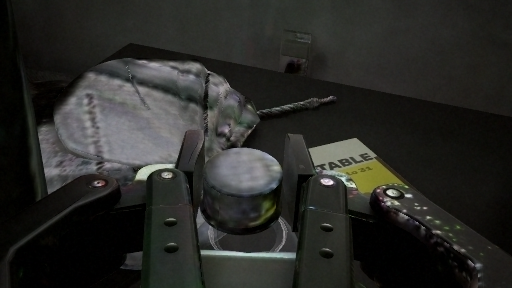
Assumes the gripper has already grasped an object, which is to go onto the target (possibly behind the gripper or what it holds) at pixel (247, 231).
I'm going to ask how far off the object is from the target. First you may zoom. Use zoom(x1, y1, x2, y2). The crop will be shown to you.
zoom(130, 98, 320, 288)
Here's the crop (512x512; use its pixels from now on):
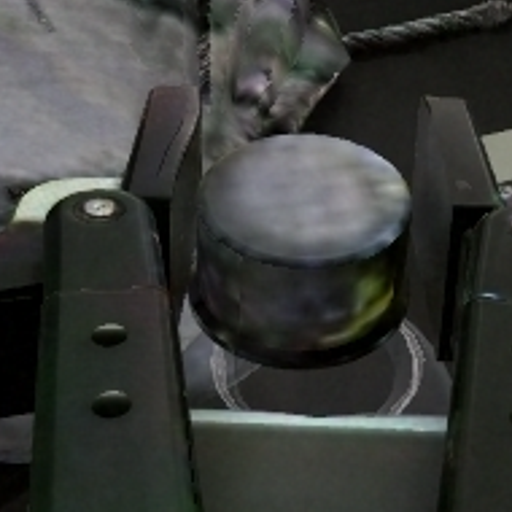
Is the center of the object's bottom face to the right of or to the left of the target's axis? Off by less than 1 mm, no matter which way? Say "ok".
Left
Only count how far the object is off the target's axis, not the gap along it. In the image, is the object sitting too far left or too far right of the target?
Left
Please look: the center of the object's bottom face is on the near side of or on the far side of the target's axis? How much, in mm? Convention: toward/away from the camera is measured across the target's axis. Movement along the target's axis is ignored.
6 mm to the near side
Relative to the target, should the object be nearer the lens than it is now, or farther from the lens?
Farther
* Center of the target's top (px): (316, 359)
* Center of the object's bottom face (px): (298, 290)
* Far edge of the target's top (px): (320, 280)
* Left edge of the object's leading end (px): (187, 284)
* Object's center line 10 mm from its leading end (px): (301, 237)
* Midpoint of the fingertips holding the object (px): (311, 151)
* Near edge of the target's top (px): (311, 451)
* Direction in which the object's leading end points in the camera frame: [-0.06, 0.82, 0.56]
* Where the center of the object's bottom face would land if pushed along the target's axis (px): (293, 387)
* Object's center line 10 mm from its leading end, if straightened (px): (301, 237)
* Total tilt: 1°
